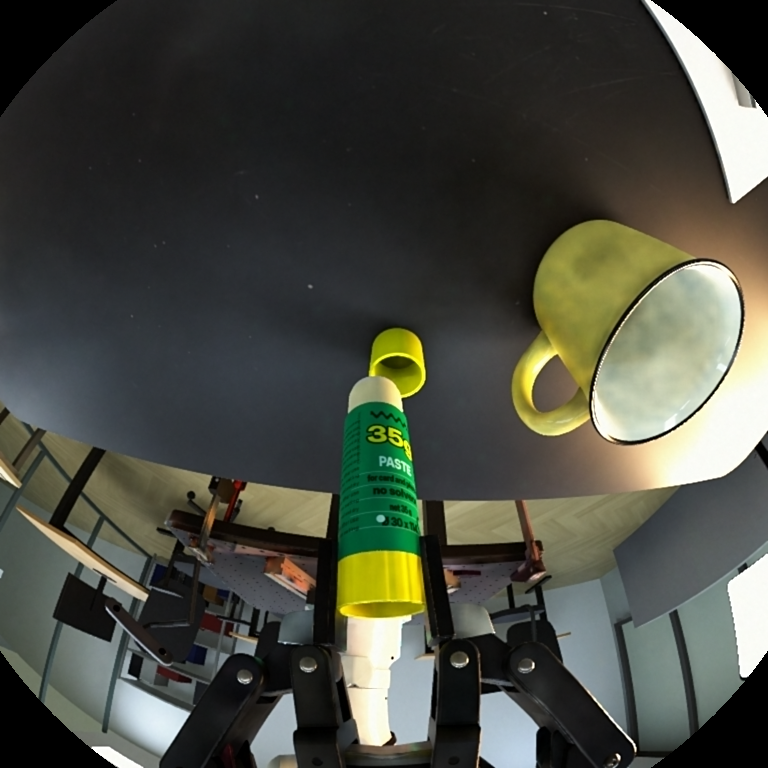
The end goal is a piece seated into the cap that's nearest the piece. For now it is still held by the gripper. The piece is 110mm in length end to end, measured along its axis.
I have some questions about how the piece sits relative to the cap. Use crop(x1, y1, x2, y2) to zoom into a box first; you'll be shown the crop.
crop(180, 220, 500, 540)
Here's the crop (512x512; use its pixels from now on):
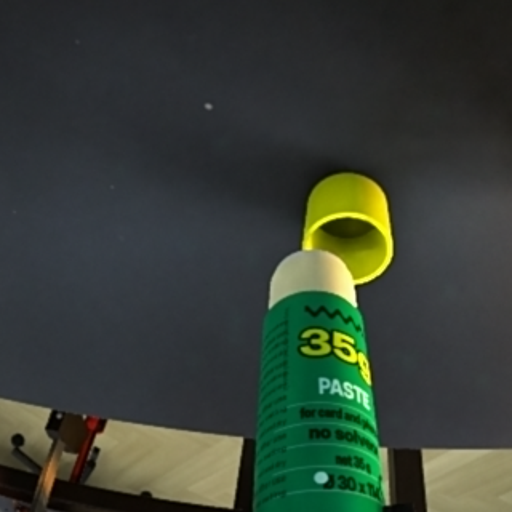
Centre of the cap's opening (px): [347, 250]
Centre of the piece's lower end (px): [311, 278]
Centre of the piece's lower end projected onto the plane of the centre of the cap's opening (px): [312, 261]
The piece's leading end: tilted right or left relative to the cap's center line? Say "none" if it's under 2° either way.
Left
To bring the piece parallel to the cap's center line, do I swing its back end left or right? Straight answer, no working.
Left
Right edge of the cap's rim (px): [388, 251]
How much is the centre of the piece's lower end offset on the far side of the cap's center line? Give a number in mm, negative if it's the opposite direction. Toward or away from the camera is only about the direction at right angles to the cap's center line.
5.5
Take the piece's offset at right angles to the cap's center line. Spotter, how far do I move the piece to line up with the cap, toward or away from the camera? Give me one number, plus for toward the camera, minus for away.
+5.5 mm
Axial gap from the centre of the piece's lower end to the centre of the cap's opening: 8.8 mm
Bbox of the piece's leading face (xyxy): [274, 248, 348, 305]
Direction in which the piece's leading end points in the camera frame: [-0.04, -0.61, 0.79]
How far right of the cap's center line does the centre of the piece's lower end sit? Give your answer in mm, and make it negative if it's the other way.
-11.7
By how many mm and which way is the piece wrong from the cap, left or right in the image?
11.7 mm left
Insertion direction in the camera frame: [0.03, -0.62, 0.78]
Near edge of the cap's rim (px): [349, 216]
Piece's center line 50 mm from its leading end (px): [315, 397]
